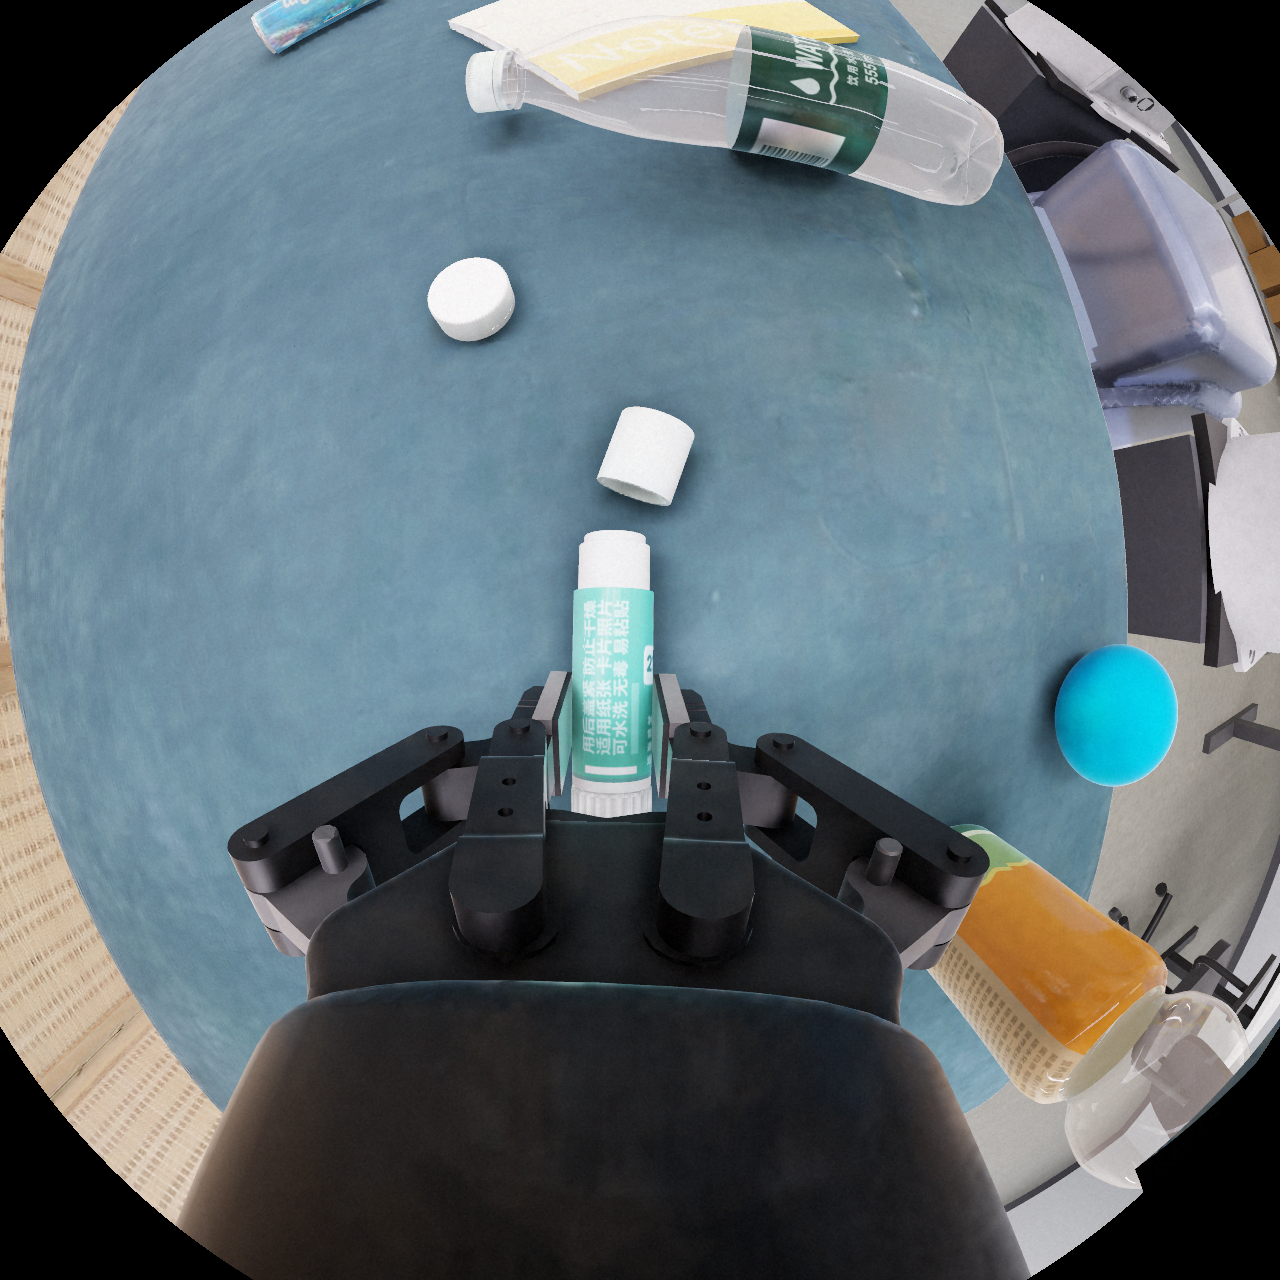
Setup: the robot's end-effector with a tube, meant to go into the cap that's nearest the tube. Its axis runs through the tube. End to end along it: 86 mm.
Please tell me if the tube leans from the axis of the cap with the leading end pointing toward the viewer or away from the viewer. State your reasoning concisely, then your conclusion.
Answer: If it were straight, the tube would be seen about 85° from end-on
It's seen about 77° from end-on
Its tail end leans 85 - 77 = 8° toward the viewer, so its leading end points away from the viewer
=> away
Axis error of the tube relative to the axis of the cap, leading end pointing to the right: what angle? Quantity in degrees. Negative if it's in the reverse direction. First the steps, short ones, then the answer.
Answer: Leading end at (614, 537)
50 mm back along its center line: (612, 702)
If it were straight, that would be at (562, 690)
The difference has a component of 49.6 px to the right
At about 3.27 px/mm, that's 49.6 / 3.27 = 15.2 mm
Its tail end leans asin(15.2 / 50) = 18° that way, so its leading end points to the left
=> -18
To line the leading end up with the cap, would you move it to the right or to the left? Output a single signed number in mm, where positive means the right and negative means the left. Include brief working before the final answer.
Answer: Leading end at (614, 537), cap at (633, 491)
Gap along the axis ≈ 16.4 mm
Pushed straight in, it lands at (632, 487)
Its miss has a component of 2.3 px to the left
Scale that way ≈ 3.19 px/mm
Offset = 2.3 / 3.19 = 0.7 mm
=> 0.7
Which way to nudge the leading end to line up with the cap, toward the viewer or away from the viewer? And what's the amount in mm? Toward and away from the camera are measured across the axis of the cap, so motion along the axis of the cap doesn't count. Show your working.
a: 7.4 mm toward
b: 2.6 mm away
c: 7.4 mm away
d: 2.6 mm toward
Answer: Leading end at (614, 537), cap at (633, 491)
Gap along the axis ≈ 16.4 mm
Pushed straight in, it lands at (632, 487)
Its miss has a component of 4.2 px toward the viewer
Scale that way ≈ 0.57 px/mm
Offset = 4.2 / 0.57 = 7.4 mm
=> c
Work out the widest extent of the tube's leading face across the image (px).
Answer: 61 px
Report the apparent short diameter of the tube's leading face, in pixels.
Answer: 14 px
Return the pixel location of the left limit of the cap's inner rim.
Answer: (601, 480)
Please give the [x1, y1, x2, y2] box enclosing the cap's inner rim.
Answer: [601, 479, 665, 504]
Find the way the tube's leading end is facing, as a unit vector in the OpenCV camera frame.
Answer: [0.01, -1.00, 0.03]
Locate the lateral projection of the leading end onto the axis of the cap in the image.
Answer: (616, 539)
